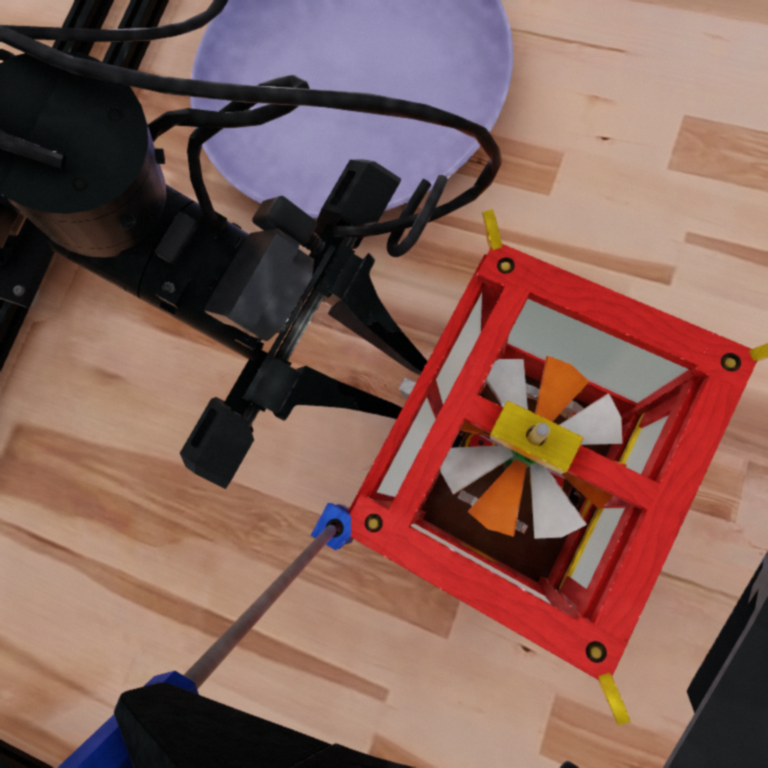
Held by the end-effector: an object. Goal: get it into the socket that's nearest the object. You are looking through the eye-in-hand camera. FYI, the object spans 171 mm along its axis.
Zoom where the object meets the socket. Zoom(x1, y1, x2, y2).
zoom(270, 490, 370, 590)
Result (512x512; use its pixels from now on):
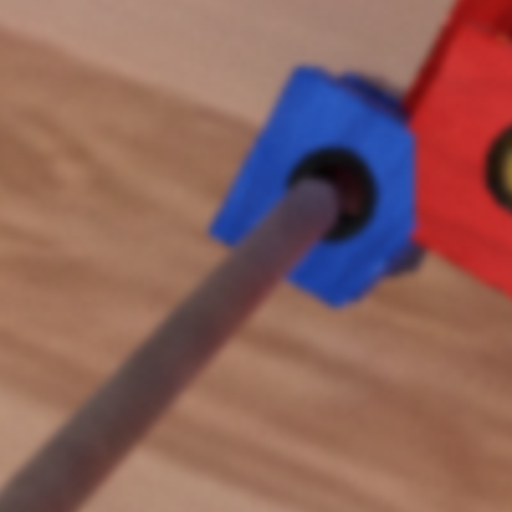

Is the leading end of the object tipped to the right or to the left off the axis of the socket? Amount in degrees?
Right, 1 deg

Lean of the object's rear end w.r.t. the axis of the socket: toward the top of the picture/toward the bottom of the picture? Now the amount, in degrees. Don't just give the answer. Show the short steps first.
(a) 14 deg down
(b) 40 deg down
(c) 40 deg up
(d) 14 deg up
Leading end at [323, 194]
50 mm back along its center line: [137, 395]
If it were straight, that would be at [152, 216]
The difference has a component of 180.6 px toward the bottom of the picture
At about 15.37 px/mm, that's 180.6 / 15.37 = 11.8 mm
Its rear end leans asin(11.8 / 50) = 14° that way, so its leading end points toward the top of the picture
Final answer: a
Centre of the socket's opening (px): [331, 194]
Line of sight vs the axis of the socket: 13 deg
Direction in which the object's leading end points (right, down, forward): [0.17, -0.03, 0.99]
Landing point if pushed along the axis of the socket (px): [333, 192]
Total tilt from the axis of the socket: 14 deg
